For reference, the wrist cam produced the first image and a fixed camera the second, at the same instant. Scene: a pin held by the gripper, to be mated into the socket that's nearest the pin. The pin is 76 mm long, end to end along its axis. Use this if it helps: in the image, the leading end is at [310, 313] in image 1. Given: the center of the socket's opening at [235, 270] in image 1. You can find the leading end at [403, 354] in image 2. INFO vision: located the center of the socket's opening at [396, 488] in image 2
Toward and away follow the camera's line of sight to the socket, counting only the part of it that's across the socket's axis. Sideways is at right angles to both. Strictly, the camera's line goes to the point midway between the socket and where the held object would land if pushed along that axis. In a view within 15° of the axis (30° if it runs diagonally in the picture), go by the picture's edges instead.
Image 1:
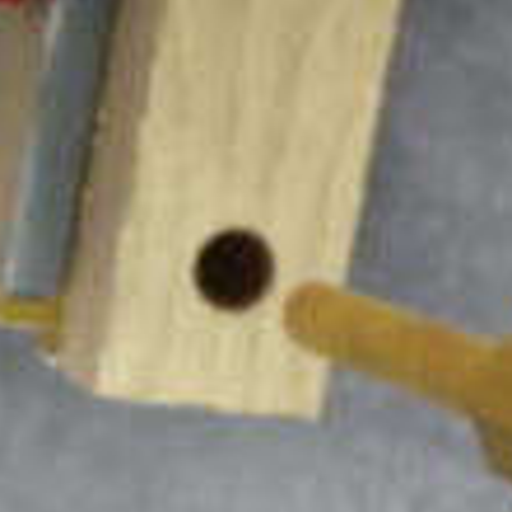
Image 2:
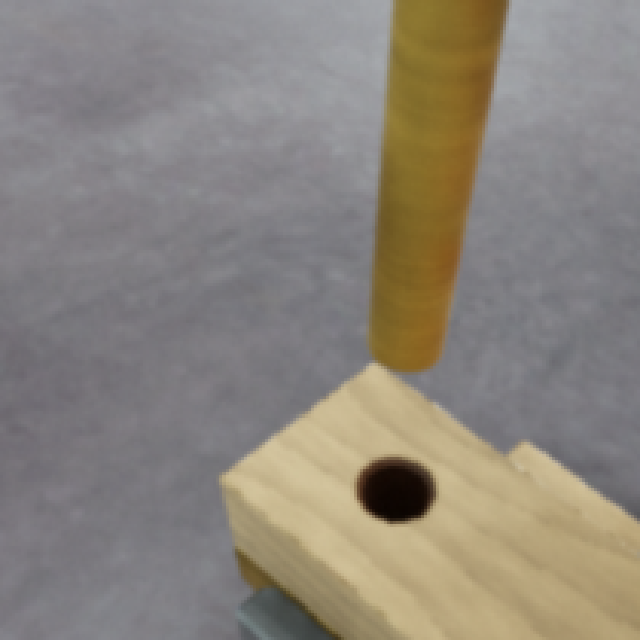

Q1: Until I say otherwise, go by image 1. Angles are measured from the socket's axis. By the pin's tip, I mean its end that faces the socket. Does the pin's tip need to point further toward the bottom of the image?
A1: No
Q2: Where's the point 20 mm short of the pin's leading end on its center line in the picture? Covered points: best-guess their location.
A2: [409, 352]
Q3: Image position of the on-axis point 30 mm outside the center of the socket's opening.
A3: [362, 340]
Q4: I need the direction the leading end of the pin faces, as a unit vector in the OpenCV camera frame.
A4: [-0.54, -0.18, 0.82]
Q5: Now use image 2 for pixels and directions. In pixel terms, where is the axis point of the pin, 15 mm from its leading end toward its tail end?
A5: [424, 196]
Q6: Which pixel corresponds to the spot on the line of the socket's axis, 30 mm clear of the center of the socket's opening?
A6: [417, 231]
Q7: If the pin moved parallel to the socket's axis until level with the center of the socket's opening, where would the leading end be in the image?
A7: [393, 488]
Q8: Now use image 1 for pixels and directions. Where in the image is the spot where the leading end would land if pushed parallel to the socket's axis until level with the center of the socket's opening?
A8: [236, 273]
